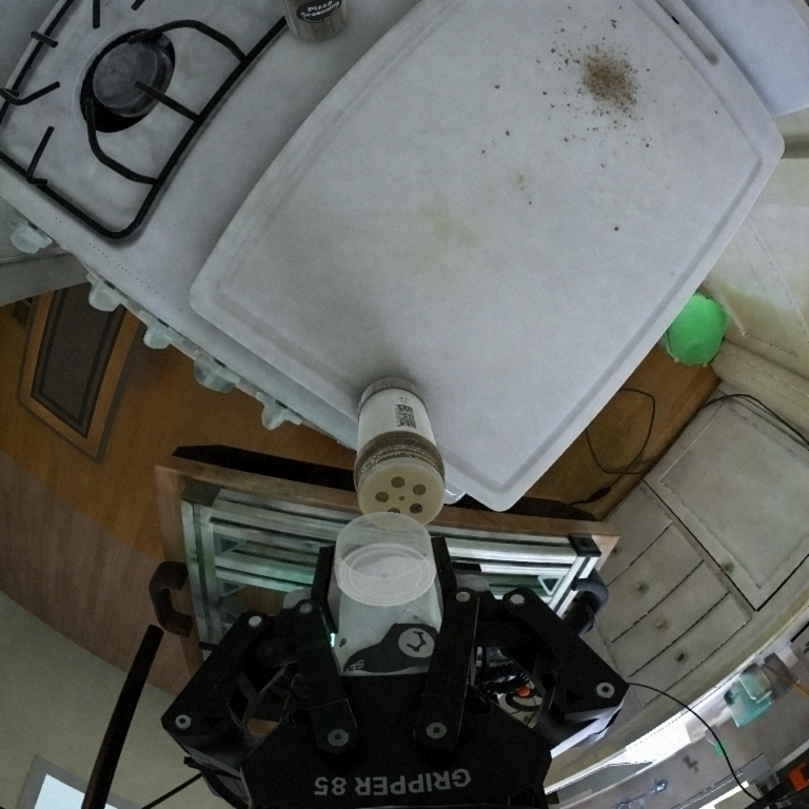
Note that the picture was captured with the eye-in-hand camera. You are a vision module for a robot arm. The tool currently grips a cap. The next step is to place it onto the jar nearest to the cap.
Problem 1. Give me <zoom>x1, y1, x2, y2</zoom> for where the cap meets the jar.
<zoom>290, 410, 490, 610</zoom>
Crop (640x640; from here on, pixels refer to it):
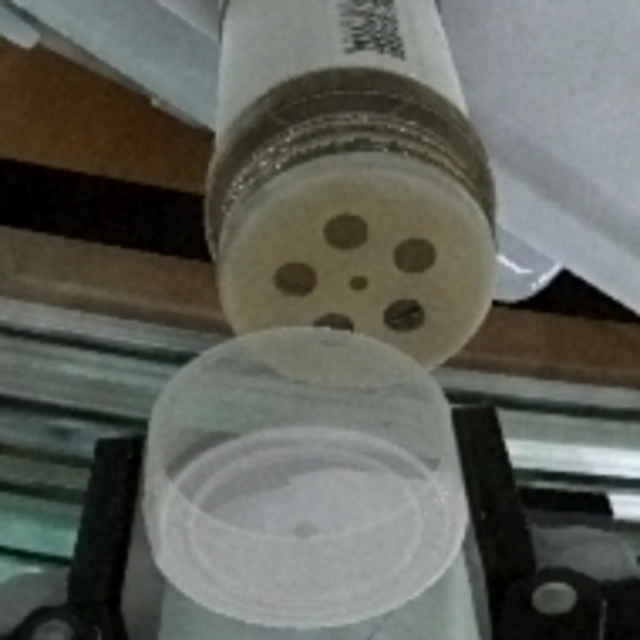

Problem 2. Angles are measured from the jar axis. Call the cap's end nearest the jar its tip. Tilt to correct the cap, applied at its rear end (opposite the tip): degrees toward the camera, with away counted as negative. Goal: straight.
2.5°

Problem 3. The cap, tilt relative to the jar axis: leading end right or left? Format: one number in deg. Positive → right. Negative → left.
0.7

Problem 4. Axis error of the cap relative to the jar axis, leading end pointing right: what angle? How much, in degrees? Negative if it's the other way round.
0.7

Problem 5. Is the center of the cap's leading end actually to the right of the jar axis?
no

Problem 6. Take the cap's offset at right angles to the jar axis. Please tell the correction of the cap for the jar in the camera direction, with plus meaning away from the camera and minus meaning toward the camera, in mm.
-21.4 mm

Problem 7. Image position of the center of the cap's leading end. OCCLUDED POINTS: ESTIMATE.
(301, 441)

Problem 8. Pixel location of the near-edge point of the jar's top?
(350, 163)

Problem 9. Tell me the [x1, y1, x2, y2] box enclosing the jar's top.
[217, 163, 498, 391]

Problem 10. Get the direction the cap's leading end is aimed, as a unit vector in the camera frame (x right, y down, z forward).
[-0.07, -0.42, 0.90]

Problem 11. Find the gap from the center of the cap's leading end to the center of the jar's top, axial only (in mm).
8.0 mm

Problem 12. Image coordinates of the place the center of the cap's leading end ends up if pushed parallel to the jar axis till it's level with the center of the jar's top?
(299, 406)
